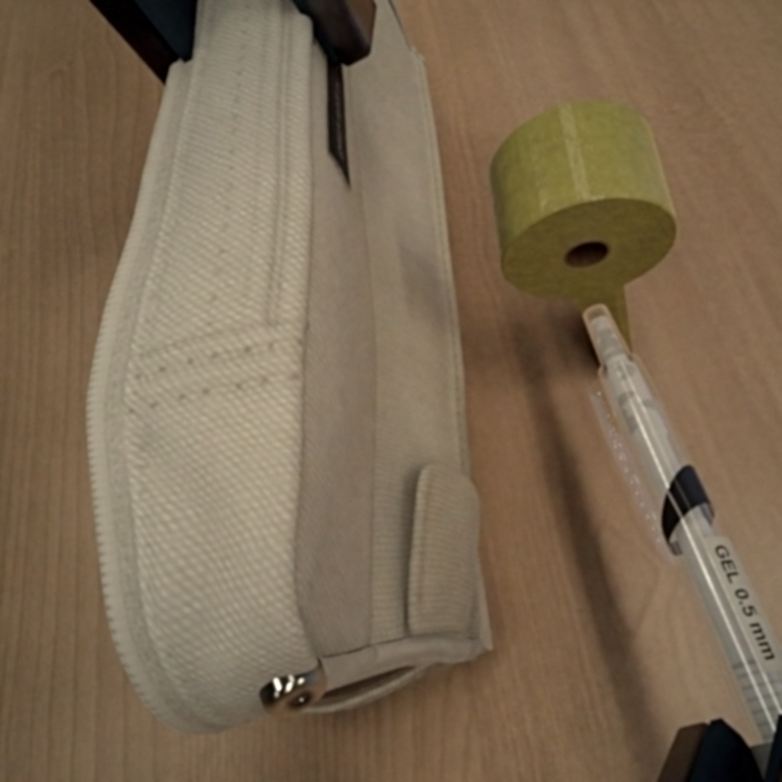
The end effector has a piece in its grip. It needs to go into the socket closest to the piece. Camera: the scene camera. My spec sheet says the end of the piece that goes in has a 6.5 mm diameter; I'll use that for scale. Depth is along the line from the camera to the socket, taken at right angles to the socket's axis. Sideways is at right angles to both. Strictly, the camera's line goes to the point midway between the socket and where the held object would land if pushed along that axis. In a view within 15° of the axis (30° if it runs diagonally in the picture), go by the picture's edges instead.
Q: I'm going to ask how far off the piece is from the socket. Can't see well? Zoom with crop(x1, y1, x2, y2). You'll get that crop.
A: crop(430, 170, 740, 480)
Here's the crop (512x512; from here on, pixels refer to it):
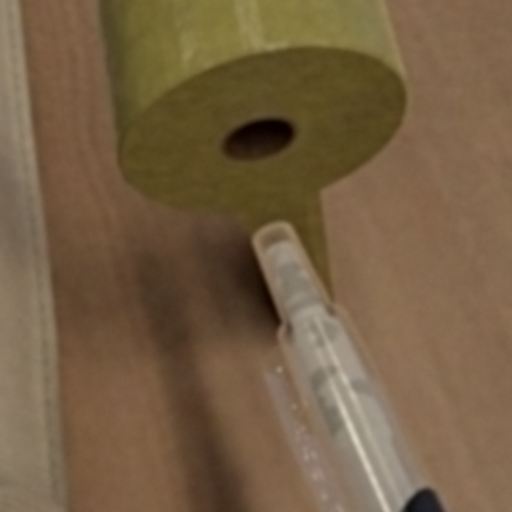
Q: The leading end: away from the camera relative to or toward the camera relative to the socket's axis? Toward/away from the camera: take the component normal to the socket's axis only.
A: Away
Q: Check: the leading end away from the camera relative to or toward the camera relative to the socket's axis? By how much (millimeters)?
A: Away, 10 mm
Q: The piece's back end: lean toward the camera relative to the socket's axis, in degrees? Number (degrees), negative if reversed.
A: 7.4
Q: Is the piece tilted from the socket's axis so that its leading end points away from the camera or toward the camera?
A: Away
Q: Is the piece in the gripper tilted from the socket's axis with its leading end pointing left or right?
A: Left
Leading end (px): [271, 234]
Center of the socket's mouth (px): [259, 139]
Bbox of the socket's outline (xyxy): [225, 119, 293, 158]
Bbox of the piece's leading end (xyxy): [251, 220, 291, 247]
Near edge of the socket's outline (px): [255, 121]
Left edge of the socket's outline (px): [225, 148]
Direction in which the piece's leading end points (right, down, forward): [-0.16, -0.82, 0.55]
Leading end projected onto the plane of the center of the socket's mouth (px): [260, 179]
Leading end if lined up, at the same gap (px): [271, 196]
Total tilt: 12.3 degrees
